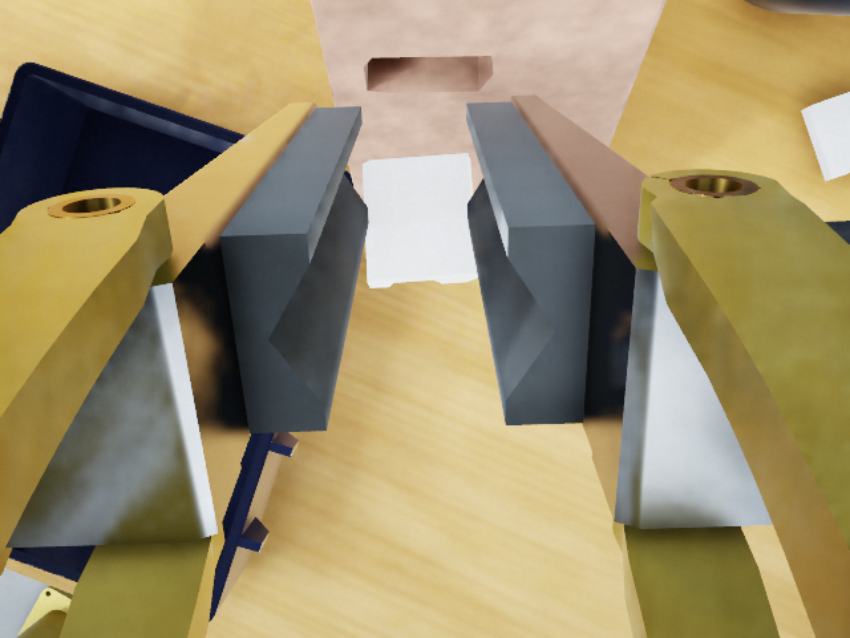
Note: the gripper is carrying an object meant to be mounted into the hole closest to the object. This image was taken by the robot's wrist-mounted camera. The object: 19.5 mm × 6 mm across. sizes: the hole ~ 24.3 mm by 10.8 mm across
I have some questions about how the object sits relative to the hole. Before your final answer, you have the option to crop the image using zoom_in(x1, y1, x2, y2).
zoom_in(230, 0, 550, 320)
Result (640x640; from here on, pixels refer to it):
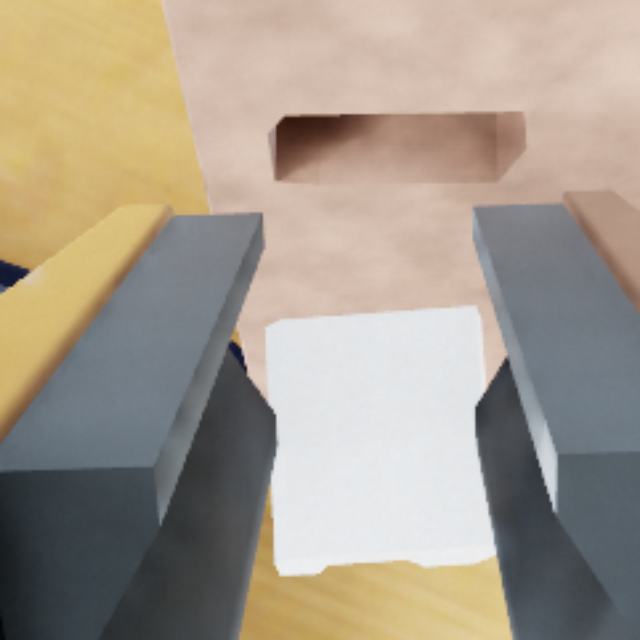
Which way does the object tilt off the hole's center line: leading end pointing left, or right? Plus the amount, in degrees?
Left, 3.1°
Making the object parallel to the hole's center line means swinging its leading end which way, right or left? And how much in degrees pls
Right, 3.1°
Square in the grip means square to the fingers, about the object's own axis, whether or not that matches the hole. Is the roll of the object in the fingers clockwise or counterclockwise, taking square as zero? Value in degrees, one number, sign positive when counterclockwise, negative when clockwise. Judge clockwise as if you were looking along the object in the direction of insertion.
2.0
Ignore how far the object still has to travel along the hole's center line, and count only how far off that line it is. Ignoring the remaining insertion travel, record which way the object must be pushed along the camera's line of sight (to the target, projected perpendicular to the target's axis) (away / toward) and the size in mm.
Toward, 0.7 mm
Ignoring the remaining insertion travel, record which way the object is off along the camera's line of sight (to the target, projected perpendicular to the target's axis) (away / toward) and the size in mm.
Away, 0.7 mm
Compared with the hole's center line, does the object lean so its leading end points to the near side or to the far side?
Near side
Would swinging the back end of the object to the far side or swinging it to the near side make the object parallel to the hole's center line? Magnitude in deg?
Near side, 6.7°
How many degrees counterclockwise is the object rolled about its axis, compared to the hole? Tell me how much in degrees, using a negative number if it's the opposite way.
1.7
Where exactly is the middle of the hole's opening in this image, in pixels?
[398, 150]
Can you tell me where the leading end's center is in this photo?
[373, 326]
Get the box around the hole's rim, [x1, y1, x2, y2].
[269, 111, 526, 184]
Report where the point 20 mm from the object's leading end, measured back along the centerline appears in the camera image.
[386, 539]
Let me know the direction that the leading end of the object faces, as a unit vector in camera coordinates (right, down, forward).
[-0.06, -0.98, 0.20]
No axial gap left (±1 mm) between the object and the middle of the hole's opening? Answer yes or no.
No
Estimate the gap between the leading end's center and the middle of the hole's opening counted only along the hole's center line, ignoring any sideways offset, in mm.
18.4 mm
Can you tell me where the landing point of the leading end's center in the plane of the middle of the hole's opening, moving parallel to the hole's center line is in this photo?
[374, 154]
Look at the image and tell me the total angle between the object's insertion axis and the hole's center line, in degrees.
7.4°
